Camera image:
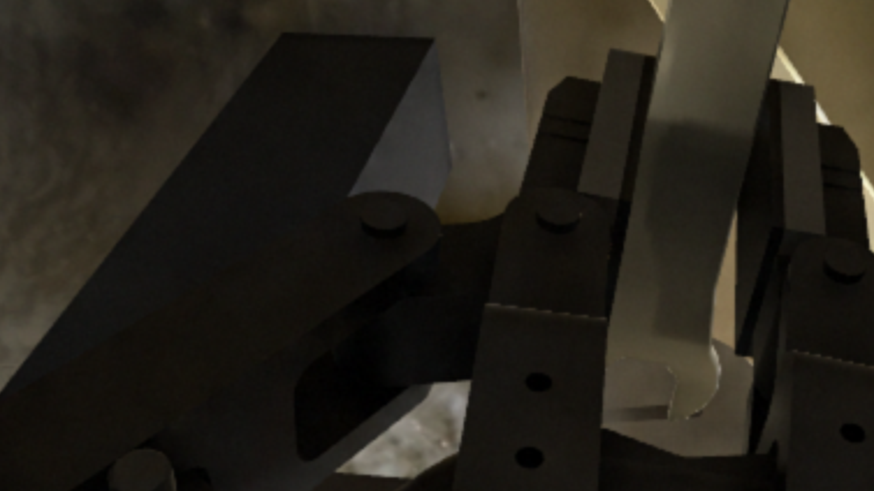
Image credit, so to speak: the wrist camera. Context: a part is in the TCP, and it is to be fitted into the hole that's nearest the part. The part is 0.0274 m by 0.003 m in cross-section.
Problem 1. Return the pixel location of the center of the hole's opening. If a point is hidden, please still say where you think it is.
[628, 414]

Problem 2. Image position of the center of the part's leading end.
[633, 410]

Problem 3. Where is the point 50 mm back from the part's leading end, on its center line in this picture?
[680, 206]

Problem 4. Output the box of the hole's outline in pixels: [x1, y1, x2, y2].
[554, 402, 702, 426]

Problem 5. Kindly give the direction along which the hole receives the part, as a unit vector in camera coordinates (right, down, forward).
[0.14, 0.78, 0.62]

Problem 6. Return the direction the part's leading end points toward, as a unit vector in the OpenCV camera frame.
[-0.18, 0.68, 0.71]

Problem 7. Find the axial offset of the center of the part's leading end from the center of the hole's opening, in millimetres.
5.6 mm

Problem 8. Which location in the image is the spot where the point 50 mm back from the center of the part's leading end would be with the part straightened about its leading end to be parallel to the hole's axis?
[580, 179]

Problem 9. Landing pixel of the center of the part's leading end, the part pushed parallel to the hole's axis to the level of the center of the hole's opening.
[638, 431]

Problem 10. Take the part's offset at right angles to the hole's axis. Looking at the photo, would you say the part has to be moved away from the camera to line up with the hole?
Yes

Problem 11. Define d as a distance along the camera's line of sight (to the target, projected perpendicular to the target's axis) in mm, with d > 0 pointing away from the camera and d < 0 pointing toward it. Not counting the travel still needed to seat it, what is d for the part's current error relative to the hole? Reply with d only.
-5.3

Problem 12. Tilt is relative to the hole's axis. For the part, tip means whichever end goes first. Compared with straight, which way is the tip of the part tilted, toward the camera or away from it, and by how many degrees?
Away from the camera, 11°

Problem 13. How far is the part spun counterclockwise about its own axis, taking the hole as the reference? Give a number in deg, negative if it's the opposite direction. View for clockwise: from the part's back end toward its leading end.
-1

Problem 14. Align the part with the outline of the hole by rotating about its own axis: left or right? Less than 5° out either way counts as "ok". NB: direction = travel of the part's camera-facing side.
ok
